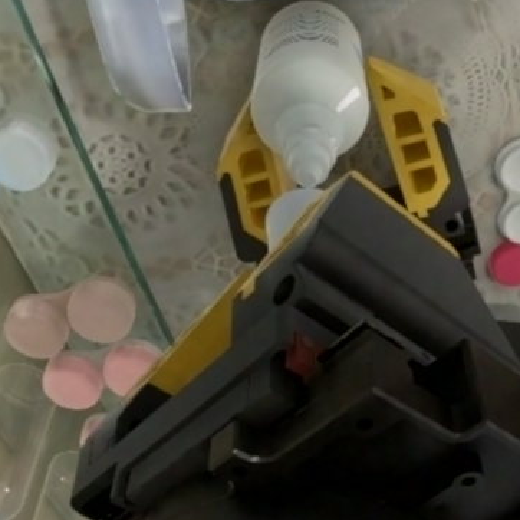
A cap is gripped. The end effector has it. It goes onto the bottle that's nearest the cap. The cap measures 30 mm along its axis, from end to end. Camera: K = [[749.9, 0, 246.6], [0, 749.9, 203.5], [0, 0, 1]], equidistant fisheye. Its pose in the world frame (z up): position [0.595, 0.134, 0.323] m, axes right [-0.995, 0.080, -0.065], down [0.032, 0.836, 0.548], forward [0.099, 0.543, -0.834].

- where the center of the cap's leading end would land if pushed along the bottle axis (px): [307, 187]
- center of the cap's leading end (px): [307, 222]

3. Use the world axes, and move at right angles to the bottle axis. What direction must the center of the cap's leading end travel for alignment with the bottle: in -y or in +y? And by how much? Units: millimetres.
2.5 mm -y

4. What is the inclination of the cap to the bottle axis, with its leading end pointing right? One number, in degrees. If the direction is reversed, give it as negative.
-1
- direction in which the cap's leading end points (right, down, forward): [0.05, -0.55, 0.83]

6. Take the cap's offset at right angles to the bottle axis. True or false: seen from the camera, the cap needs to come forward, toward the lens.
True

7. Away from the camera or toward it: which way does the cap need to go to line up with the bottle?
toward
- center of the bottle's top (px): [308, 180]

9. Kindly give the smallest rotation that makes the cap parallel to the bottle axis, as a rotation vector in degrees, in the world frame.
[0, 1, 0]

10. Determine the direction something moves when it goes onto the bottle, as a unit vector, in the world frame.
[0.00, 0.00, -1.00]
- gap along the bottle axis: 19.4 mm
